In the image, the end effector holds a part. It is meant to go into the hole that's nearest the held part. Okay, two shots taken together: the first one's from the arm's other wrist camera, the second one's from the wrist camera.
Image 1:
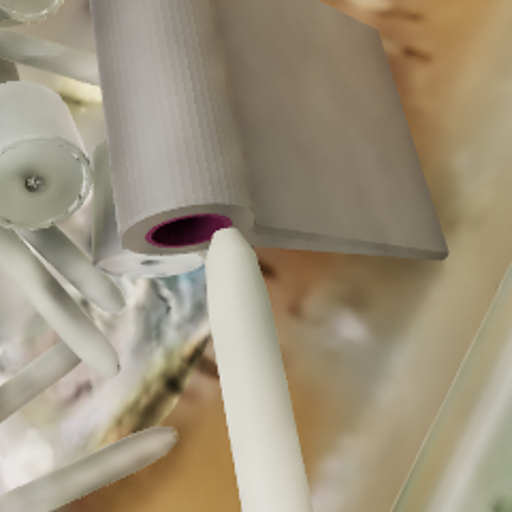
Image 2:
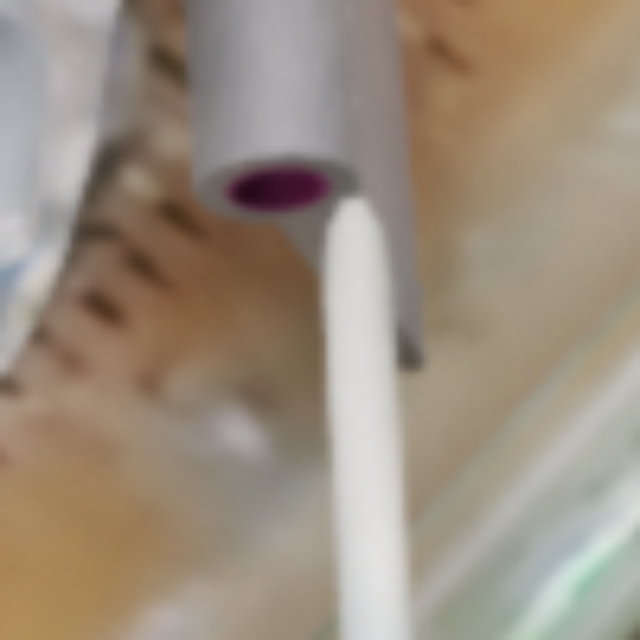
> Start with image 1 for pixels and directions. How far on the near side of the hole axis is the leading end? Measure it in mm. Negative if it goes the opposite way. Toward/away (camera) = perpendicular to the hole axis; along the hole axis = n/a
6.1
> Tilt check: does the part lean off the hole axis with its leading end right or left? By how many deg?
0.0 degrees
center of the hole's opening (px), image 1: x=189, y=231
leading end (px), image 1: x=224, y=228
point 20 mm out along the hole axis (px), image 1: x=221, y=424
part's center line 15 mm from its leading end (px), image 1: x=253, y=382
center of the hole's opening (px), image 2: x=278, y=190
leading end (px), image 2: x=352, y=199
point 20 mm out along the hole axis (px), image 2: x=292, y=406
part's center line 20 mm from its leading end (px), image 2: x=365, y=421
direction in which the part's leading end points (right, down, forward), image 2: [-0.05, -0.97, 0.24]
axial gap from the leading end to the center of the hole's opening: 2.7 mm
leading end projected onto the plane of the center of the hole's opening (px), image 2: x=350, y=170
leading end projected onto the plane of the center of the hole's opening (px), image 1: x=220, y=203
